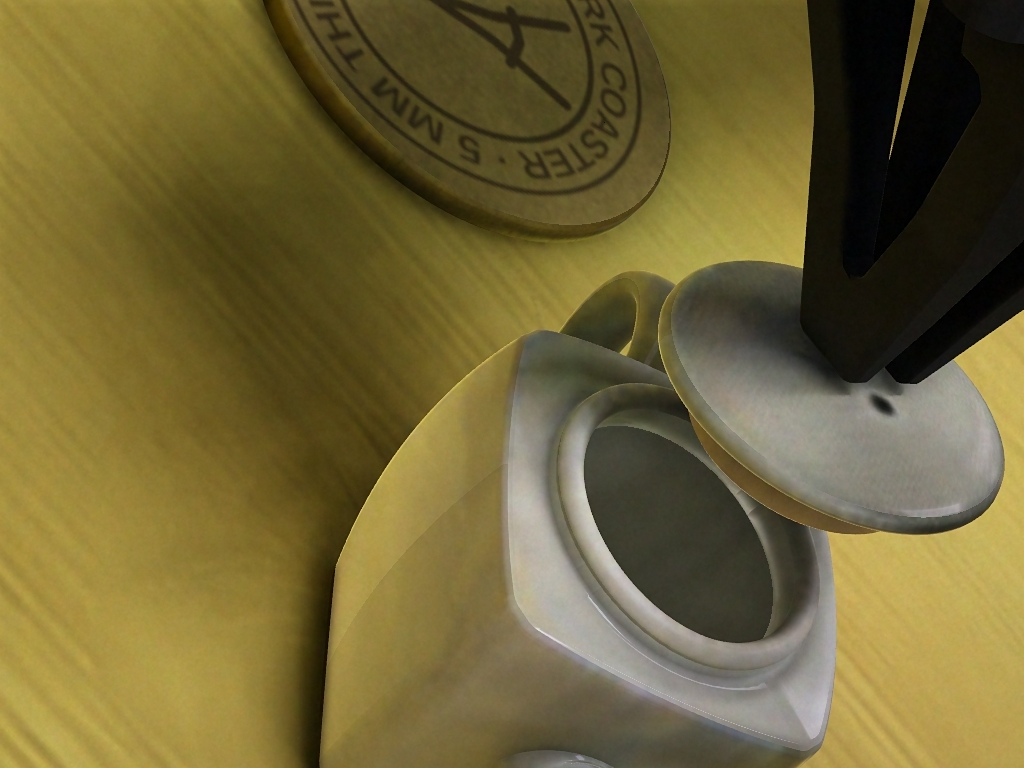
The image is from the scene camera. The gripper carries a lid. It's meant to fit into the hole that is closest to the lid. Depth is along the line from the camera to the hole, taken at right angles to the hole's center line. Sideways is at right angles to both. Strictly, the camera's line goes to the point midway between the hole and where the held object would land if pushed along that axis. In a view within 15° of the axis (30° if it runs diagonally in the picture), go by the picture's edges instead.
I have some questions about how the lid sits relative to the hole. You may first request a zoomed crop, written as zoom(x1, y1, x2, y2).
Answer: zoom(540, 250, 1010, 720)
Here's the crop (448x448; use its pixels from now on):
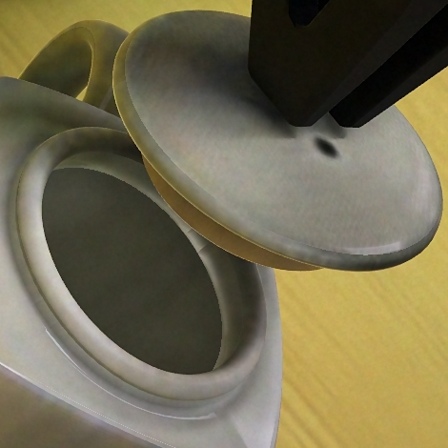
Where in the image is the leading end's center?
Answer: (246, 188)
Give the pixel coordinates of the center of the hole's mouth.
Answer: (149, 255)
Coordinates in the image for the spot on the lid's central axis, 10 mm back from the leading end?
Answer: (276, 141)
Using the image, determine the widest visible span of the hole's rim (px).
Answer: 264
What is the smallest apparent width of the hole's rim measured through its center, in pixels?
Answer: 162
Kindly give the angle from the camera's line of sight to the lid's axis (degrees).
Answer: 57
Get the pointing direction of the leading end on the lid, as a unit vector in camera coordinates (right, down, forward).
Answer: [-0.40, 0.72, 0.56]
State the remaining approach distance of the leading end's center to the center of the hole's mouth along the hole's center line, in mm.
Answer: 14.8 mm
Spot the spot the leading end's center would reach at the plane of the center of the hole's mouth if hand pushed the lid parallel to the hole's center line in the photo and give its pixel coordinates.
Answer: (186, 235)
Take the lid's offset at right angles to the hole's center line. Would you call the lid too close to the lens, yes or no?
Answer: No
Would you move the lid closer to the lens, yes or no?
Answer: Yes
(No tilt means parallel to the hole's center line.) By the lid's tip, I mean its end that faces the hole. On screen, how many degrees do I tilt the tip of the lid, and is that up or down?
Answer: 16°, up
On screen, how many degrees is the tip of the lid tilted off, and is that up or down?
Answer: 16°, down
